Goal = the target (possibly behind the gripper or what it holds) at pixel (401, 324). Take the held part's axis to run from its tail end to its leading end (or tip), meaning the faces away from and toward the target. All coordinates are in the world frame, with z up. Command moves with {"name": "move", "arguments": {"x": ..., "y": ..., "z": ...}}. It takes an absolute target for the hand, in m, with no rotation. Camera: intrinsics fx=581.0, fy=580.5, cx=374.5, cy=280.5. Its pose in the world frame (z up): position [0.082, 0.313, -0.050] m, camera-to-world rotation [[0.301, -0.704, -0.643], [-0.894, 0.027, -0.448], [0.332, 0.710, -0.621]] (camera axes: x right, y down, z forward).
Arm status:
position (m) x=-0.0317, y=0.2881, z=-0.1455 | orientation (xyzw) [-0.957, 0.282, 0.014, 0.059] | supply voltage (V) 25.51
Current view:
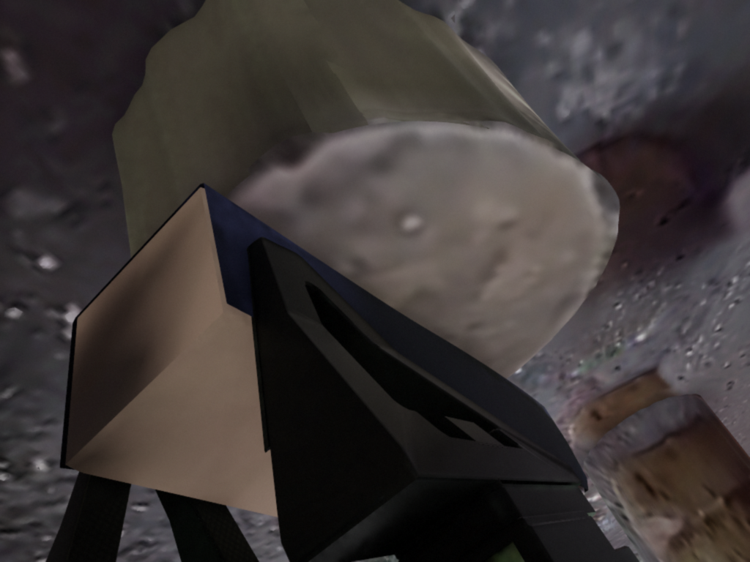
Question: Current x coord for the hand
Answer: -0.0317
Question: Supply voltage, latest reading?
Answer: 25.51 V
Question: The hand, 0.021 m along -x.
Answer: {"name": "move", "arguments": {"x": -0.0527, "y": 0.2881, "z": -0.1455}}
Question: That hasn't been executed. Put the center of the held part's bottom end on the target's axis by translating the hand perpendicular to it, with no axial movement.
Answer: {"name": "move", "arguments": {"x": -0.0198, "y": 0.2756, "z": -0.1455}}
